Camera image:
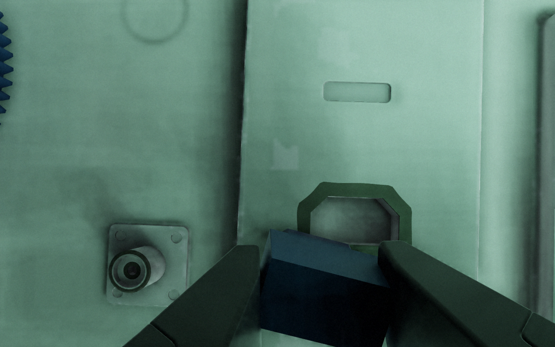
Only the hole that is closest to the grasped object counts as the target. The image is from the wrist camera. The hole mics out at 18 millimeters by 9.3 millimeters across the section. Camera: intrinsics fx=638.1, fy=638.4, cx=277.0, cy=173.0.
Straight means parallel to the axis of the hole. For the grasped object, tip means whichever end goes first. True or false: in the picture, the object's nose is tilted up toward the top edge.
True

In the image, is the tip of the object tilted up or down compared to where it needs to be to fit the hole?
up

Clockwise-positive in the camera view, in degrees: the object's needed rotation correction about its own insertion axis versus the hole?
-11°

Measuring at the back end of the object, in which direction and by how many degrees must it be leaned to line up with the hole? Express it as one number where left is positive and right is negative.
+3°

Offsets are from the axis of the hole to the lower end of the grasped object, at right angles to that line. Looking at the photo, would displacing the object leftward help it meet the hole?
No

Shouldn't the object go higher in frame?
Yes
